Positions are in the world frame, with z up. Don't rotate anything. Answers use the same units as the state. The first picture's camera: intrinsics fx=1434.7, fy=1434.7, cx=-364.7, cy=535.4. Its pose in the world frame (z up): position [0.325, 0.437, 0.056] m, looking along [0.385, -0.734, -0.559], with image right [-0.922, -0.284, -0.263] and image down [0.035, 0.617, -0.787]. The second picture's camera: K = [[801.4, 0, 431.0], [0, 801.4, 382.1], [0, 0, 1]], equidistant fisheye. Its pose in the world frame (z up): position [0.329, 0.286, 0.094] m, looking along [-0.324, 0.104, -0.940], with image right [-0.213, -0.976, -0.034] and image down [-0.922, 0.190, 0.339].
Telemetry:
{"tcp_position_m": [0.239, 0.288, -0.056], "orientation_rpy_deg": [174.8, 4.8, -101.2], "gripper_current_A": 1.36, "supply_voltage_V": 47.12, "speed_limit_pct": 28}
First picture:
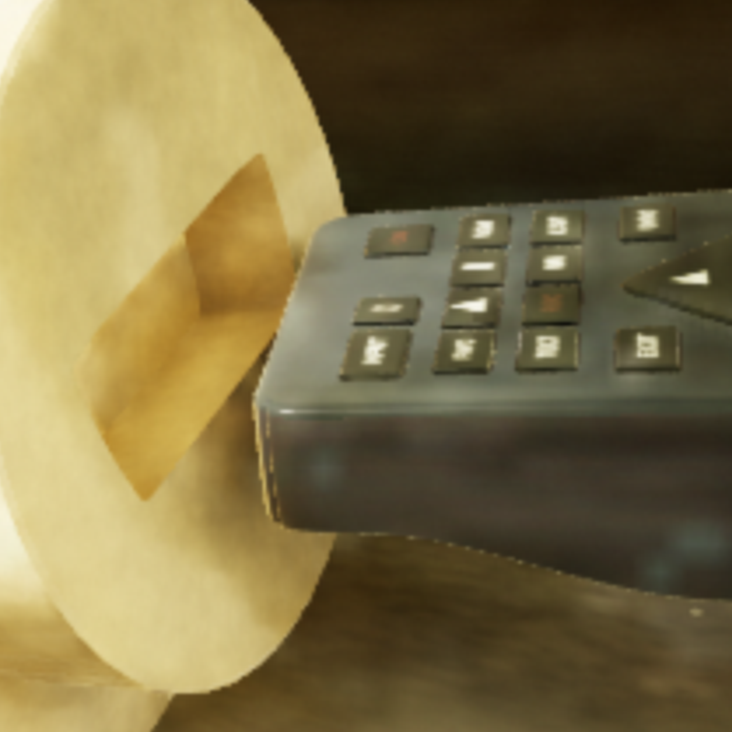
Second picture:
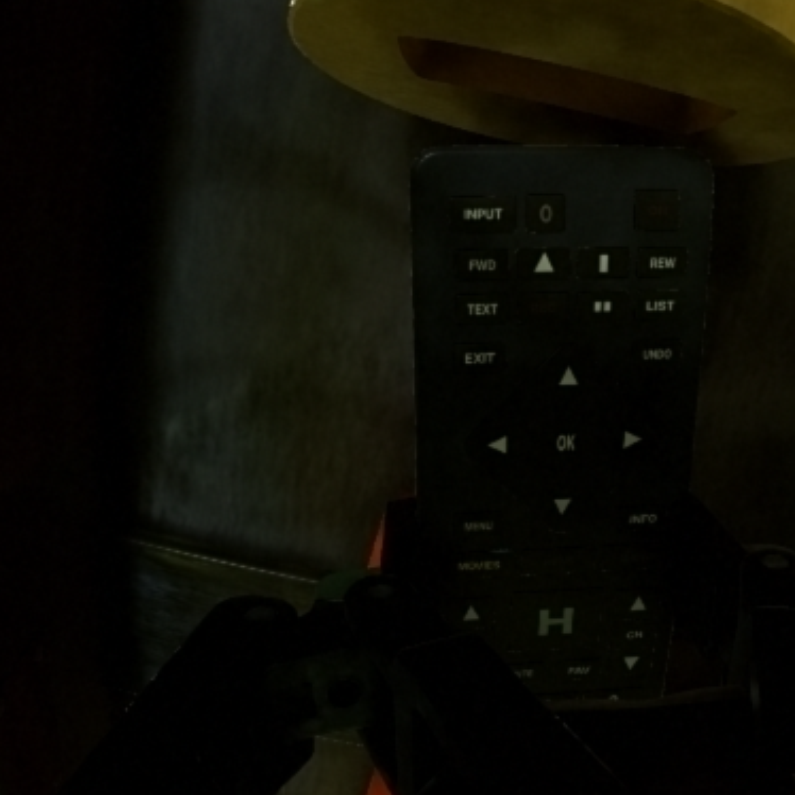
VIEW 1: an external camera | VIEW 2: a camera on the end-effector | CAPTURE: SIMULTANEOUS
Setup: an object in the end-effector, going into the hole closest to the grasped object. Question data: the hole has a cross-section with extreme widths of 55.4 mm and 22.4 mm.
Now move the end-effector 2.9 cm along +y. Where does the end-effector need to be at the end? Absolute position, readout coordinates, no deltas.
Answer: [0.239, 0.317, -0.056]
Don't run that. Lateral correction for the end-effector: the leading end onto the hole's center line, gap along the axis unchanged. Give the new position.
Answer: [0.242, 0.289, -0.047]
